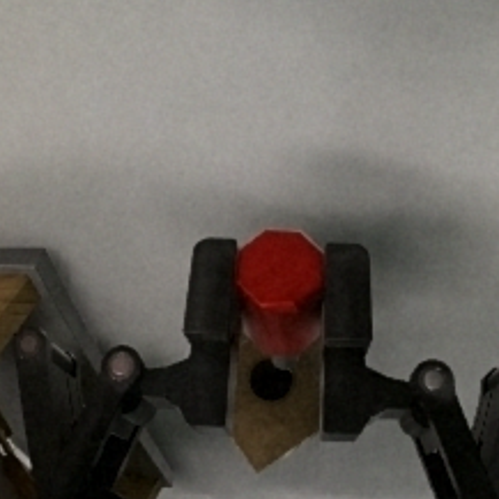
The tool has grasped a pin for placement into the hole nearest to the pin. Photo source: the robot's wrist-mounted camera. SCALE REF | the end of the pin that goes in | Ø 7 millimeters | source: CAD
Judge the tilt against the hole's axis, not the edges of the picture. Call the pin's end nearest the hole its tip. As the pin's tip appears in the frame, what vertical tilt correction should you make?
Tip tilted up

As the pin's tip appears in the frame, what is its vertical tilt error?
Tip tilted down

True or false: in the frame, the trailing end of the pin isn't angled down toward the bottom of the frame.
True

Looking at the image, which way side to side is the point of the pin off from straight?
Left

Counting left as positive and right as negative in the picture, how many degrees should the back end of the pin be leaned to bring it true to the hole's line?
4.5°

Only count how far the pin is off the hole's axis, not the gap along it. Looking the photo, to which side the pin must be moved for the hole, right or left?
Left

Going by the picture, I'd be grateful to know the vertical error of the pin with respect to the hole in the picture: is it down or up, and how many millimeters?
Up, 4 mm

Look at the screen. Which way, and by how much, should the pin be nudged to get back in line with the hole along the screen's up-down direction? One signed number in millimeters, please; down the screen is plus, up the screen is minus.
+4 mm
